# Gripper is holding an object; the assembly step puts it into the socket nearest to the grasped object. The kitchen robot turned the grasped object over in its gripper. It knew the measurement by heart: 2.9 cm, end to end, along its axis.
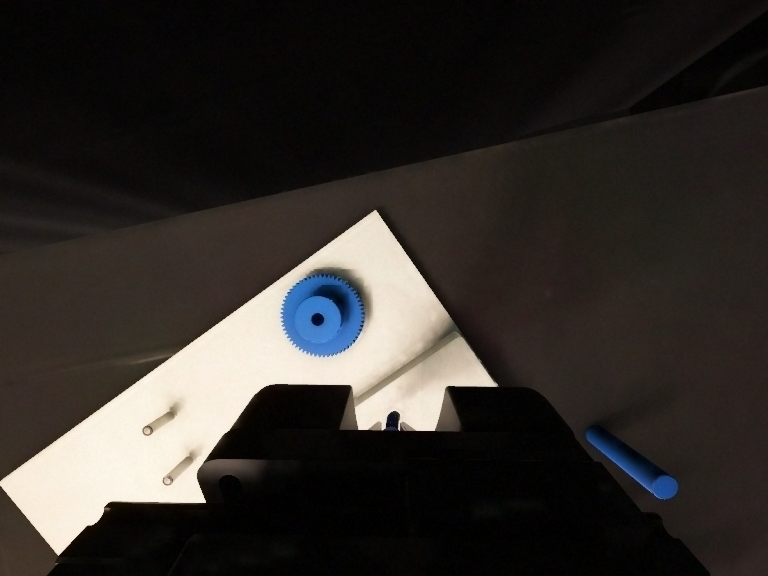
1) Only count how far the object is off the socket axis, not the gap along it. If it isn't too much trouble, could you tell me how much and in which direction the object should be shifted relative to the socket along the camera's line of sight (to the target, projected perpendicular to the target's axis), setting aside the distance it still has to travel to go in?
7.8 mm away from the camera
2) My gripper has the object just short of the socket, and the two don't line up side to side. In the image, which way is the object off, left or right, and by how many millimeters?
Left, 1.2 mm
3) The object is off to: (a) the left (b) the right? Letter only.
a
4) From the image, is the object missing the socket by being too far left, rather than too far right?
Yes
